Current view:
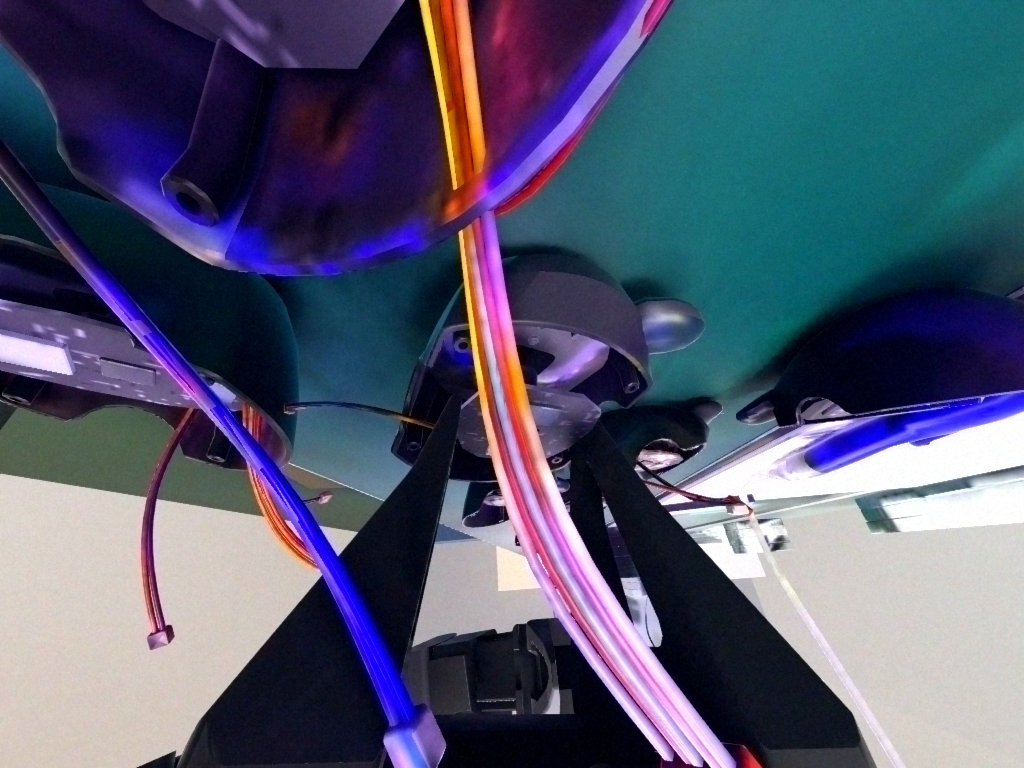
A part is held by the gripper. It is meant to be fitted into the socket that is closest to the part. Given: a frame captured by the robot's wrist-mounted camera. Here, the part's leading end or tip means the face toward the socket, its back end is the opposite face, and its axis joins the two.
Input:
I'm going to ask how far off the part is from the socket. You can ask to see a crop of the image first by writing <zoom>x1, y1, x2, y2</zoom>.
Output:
<zoom>450, 290, 580, 420</zoom>
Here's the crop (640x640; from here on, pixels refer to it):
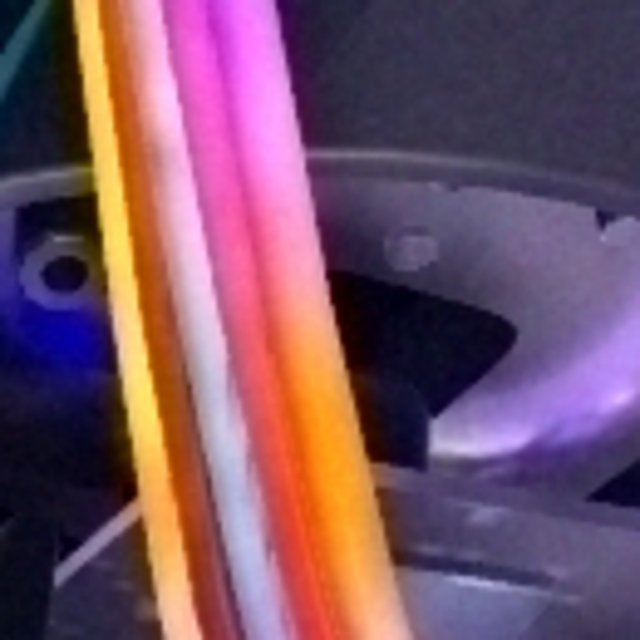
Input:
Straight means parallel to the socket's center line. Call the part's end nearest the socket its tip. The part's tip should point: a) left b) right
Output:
a
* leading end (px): (352, 400)
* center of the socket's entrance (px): (350, 365)
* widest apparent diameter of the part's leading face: 157 px
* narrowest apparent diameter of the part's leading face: 81 px
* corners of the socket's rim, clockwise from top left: (295, 255), (542, 324), (394, 454), (168, 404)
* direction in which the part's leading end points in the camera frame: [0.06, -0.87, 0.49]
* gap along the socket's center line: 3.2 mm
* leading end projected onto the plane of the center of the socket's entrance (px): (348, 364)
